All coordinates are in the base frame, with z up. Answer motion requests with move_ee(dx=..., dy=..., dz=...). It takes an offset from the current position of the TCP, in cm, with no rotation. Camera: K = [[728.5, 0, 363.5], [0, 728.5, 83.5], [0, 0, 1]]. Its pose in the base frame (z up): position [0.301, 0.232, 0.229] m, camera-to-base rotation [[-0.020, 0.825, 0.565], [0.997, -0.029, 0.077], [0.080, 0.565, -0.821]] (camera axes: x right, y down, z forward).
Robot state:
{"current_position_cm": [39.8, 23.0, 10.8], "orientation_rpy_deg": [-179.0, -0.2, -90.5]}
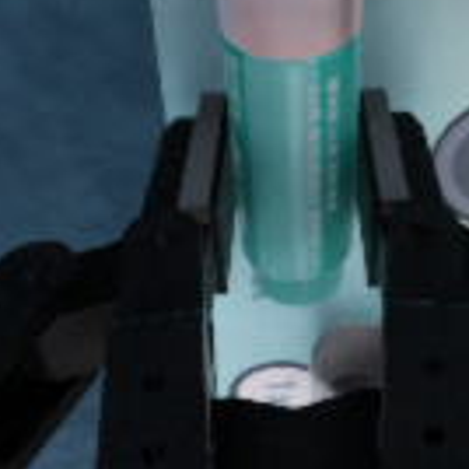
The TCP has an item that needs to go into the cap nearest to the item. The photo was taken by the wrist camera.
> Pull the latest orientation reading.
[-179.0, -0.2, -90.5]

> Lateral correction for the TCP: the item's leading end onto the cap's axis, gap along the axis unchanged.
move_ee(dx=0.0, dy=1.5, dz=-0.2)
